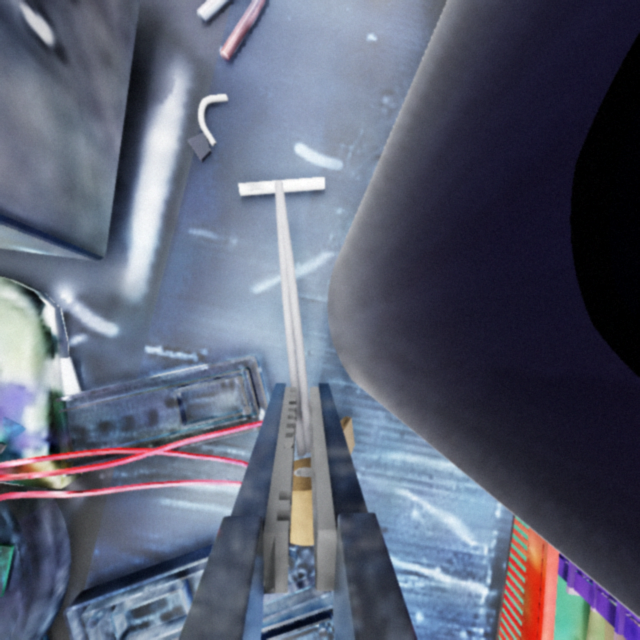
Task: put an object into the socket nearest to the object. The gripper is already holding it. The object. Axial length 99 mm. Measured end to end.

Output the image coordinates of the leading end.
(305, 454)
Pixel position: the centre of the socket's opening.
(308, 472)
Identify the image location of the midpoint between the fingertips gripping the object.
(301, 400)
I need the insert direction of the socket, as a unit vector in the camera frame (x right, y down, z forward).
[0.12, 0.99, -0.06]
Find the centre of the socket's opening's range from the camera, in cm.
10.0 cm
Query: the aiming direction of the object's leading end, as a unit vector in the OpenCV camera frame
[0.11, 0.99, -0.08]
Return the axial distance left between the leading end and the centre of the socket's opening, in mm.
2.3 mm
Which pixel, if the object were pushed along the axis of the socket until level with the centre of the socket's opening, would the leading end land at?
(306, 461)
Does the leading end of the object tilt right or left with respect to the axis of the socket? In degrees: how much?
left, 1°
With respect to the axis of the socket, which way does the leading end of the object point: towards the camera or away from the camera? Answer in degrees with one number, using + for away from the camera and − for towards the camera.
-1
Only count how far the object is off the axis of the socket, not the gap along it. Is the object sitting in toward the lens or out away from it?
out
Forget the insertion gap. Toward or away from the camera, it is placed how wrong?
Too far away from the camera
